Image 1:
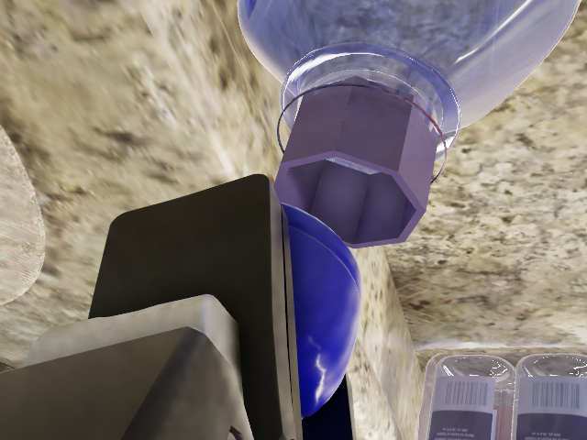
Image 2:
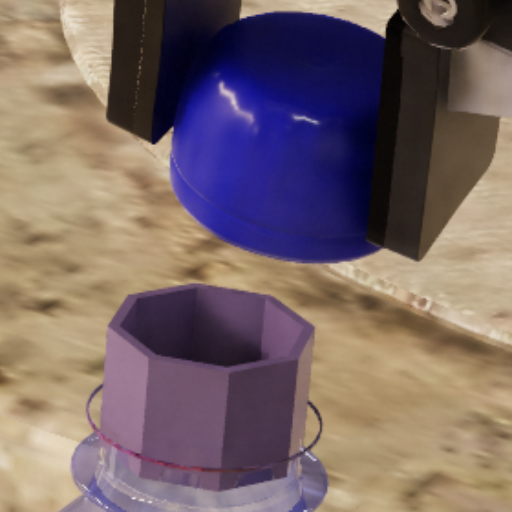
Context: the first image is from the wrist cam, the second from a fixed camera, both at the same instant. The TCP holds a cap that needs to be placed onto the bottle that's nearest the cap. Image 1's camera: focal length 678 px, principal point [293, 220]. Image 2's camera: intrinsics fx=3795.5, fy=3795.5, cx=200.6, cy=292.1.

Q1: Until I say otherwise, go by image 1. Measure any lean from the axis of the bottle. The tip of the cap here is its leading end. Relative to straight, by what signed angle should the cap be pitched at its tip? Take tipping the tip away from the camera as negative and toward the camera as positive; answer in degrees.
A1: +10°

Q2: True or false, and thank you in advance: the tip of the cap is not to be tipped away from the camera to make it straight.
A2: True

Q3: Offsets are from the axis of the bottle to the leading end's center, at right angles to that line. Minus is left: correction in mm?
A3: 10.0 mm

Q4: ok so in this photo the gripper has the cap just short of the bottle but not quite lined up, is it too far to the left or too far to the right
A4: too far to the left

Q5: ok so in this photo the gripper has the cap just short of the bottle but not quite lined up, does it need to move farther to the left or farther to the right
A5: farther to the right
